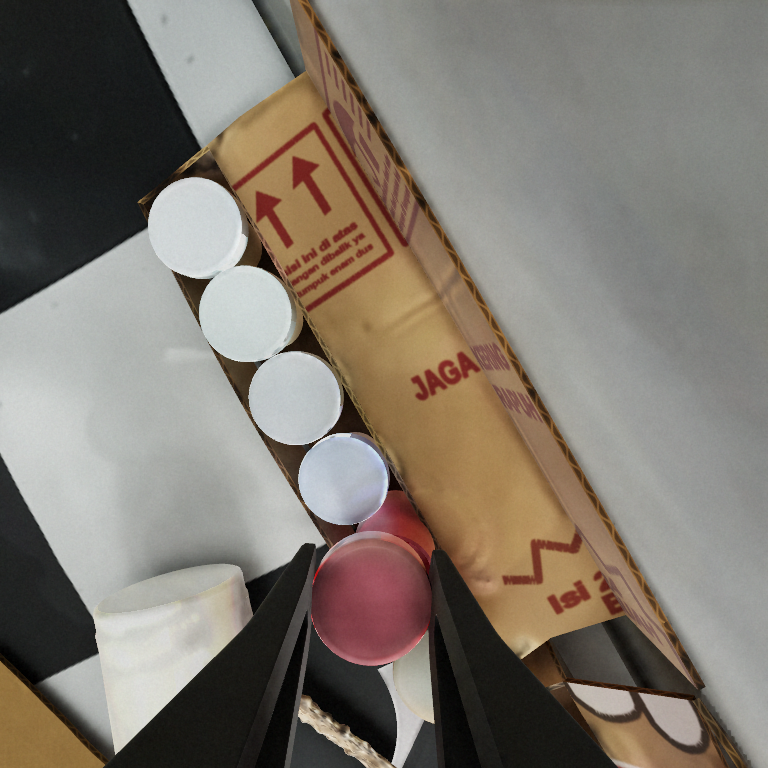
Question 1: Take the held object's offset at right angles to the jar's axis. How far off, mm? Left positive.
4.7 mm
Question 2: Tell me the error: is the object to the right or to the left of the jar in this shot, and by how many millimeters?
To the left, 4.7 millimeters
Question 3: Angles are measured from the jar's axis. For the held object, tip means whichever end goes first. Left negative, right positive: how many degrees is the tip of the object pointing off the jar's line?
-3°
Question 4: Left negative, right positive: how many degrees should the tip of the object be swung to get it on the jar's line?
3°
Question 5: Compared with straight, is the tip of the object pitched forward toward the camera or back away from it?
The tip is pitched back away from the camera.
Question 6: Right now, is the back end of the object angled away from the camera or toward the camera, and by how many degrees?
Toward the camera, 9 degrees
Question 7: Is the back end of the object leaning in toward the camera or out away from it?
toward
